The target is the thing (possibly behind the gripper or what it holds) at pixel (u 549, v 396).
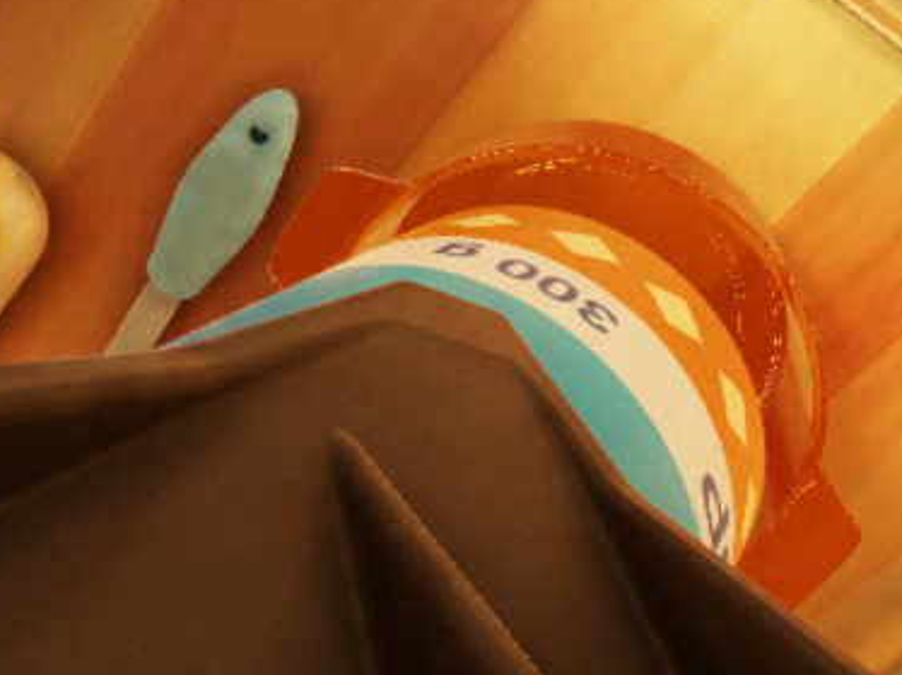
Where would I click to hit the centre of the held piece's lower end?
[524, 427]

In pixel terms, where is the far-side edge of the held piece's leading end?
[467, 606]

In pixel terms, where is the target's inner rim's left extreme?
[323, 320]

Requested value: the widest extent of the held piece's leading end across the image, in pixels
468

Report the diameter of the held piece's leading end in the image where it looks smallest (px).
396

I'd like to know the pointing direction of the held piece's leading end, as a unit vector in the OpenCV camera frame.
[0.50, -0.22, 0.84]

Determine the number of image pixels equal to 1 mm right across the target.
6.2

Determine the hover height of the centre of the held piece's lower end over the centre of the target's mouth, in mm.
24.5

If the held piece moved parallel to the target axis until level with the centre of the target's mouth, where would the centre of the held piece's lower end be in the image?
[546, 362]

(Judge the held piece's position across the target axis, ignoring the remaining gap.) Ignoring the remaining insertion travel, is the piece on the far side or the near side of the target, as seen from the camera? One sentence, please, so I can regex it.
It is on the near side.

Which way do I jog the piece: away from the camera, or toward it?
away

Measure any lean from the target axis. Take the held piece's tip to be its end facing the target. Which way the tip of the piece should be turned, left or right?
It should be turned to the left.

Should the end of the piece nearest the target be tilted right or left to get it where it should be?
left
